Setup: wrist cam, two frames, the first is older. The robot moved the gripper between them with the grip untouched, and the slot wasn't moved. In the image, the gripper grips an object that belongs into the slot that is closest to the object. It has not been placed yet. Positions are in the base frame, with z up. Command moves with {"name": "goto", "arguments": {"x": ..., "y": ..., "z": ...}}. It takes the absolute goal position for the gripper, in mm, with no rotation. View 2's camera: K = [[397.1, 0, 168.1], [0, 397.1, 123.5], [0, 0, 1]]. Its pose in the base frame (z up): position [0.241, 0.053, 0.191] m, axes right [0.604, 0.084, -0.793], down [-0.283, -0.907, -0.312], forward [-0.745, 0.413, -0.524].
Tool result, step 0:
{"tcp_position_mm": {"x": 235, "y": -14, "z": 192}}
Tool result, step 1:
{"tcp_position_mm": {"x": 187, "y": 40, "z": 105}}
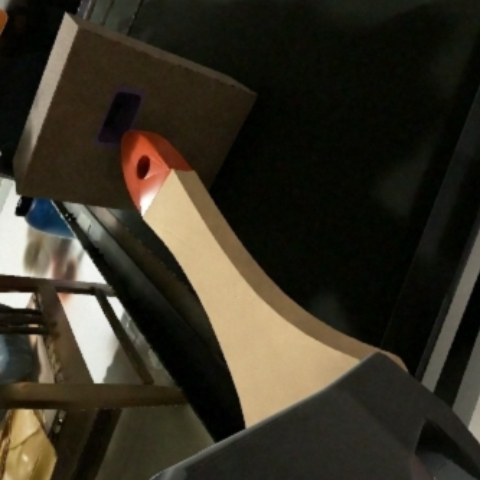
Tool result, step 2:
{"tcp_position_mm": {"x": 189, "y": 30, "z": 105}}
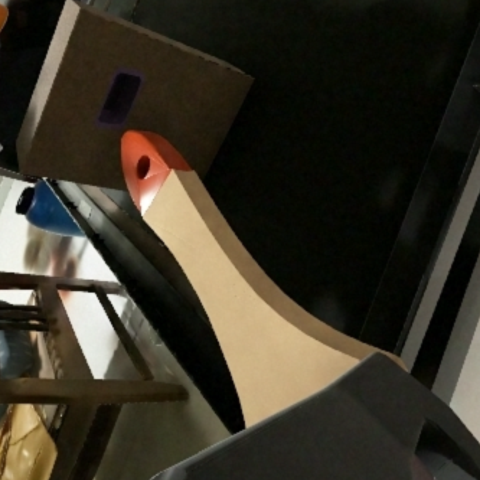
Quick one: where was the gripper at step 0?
{"x": 235, "y": -14, "z": 192}
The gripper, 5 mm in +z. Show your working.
Now at {"x": 189, "y": 30, "z": 105}
Move by {"x": 0, "y": 0, "z": 5}
x: 189 + 0 = 189
y: 30 + 0 = 30
z: 105 + 5 = 110
=> {"name": "goto", "arguments": {"x": 189, "y": 30, "z": 110}}
